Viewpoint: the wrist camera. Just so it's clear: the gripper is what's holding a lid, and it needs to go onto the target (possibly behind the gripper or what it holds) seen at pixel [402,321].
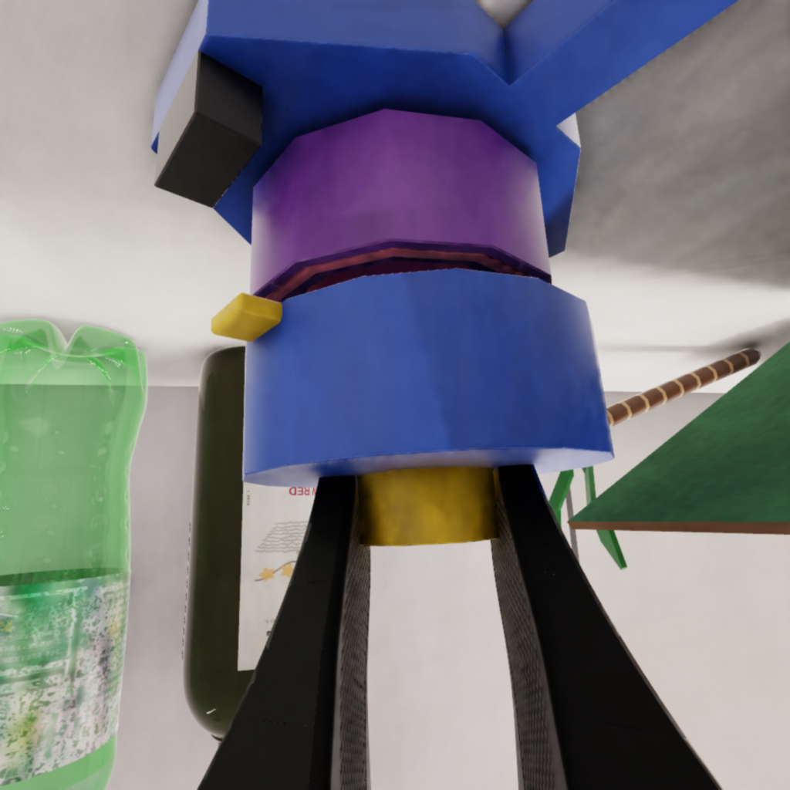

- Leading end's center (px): (416, 350)
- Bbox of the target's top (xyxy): [249, 241, 553, 365]
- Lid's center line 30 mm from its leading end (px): (426, 491)
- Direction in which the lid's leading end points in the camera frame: [-0.05, -0.97, 0.24]
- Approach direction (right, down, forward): [-0.04, -0.97, 0.24]
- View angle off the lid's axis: 71 degrees
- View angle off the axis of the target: 67 degrees
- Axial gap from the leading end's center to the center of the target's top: 5.6 mm
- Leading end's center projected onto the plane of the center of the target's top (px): (415, 326)

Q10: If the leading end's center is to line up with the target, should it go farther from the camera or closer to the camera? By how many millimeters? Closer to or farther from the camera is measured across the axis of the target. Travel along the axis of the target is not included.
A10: Closer, 3.1 mm

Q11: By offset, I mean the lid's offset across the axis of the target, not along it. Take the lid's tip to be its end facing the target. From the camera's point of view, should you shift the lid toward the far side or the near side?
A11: The near side

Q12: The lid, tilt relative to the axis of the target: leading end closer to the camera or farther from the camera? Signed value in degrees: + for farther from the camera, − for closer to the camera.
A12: 0

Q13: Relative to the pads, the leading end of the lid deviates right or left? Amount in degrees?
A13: 0 degrees

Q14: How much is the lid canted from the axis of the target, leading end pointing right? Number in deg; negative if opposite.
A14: -1
